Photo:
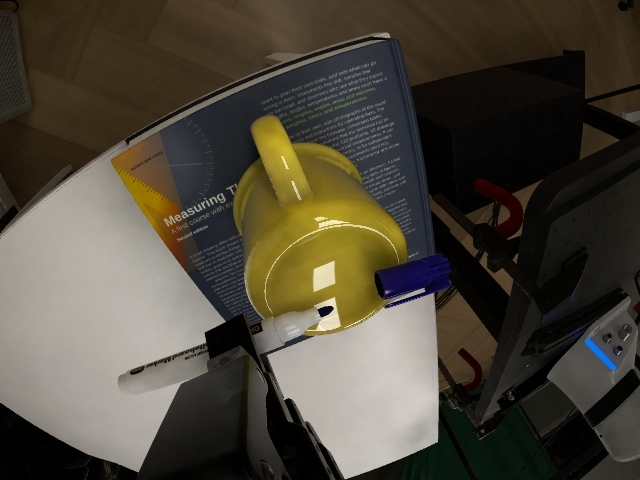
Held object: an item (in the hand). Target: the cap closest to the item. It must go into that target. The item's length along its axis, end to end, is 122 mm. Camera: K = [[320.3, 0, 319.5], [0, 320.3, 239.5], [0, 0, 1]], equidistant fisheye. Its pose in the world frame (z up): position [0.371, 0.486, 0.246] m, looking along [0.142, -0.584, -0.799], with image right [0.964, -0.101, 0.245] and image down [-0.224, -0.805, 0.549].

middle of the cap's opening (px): [379, 285]
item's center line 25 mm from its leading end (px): [285, 327]
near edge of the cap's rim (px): [382, 284]
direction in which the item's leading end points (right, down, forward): [0.92, -0.38, 0.10]
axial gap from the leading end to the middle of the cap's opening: 25.3 mm
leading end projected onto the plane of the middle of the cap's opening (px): [383, 294]
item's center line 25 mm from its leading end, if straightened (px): [282, 320]

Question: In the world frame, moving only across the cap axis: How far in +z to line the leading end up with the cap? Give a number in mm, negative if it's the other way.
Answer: -5.9

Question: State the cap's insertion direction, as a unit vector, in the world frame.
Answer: [1.00, 0.02, 0.02]

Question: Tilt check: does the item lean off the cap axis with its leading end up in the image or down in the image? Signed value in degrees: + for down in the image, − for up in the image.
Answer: -9

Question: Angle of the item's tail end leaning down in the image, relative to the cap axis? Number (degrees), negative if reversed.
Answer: 9

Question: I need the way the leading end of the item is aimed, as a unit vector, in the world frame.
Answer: [0.99, 0.16, -0.06]

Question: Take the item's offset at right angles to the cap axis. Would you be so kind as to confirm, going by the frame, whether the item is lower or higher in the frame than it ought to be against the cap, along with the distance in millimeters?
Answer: Lower, 4.7 mm
